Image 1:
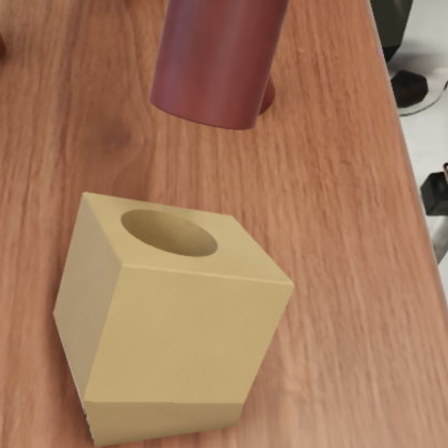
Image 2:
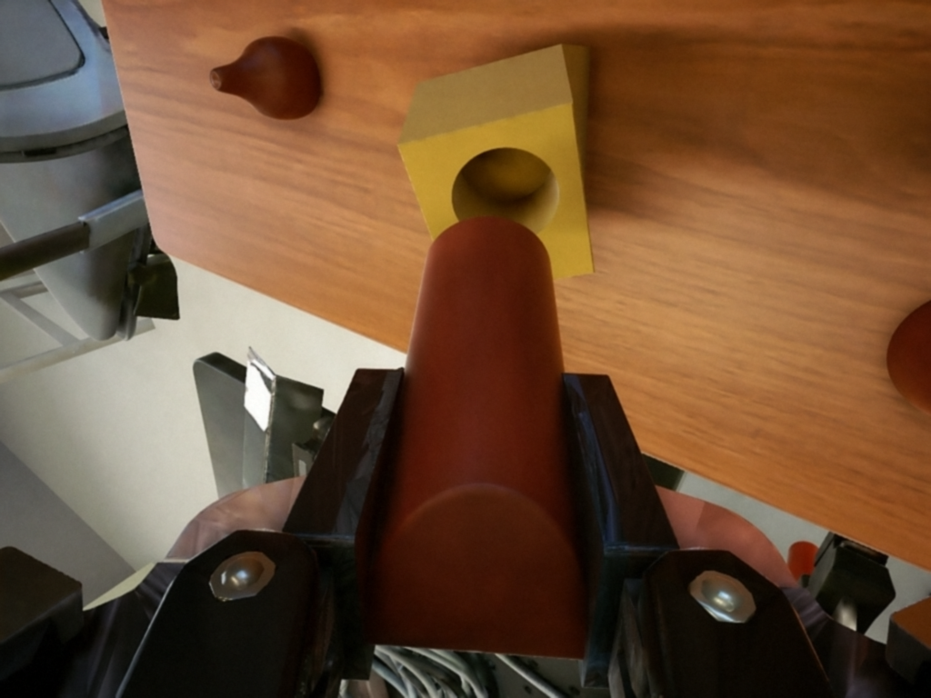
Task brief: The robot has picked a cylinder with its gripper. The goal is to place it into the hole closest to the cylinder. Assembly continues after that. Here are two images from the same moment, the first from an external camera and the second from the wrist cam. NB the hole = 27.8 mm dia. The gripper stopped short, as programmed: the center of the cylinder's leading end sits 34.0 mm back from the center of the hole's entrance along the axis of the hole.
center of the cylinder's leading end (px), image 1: x=202, y=112
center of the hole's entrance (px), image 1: x=169, y=232
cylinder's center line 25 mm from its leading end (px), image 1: x=227, y=4
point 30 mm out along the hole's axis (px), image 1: x=203, y=126
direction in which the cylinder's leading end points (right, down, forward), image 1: [-0.23, 0.86, 0.46]
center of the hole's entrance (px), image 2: x=504, y=199
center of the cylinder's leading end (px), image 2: x=487, y=272
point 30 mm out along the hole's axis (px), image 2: x=503, y=269
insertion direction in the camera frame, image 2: [0.06, -0.71, 0.70]
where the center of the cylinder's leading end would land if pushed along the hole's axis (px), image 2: x=491, y=191
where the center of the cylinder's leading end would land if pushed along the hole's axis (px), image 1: x=163, y=235
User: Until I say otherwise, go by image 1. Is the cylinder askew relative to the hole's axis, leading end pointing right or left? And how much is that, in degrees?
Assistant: right, 4°
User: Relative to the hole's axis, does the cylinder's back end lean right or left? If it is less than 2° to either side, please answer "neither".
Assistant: left
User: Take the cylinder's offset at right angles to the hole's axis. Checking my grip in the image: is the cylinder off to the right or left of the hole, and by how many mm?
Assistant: Left, 1.4 mm
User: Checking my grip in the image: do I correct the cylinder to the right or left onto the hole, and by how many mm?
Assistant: Right, 1.4 mm
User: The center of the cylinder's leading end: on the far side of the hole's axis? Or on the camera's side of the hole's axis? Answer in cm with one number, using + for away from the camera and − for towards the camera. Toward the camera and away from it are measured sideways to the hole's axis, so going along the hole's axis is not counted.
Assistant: -0.39
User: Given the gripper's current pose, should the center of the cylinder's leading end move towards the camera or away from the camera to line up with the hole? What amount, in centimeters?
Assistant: away, 0.39 cm
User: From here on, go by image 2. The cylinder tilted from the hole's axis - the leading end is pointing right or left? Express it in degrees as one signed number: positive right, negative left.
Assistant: -1
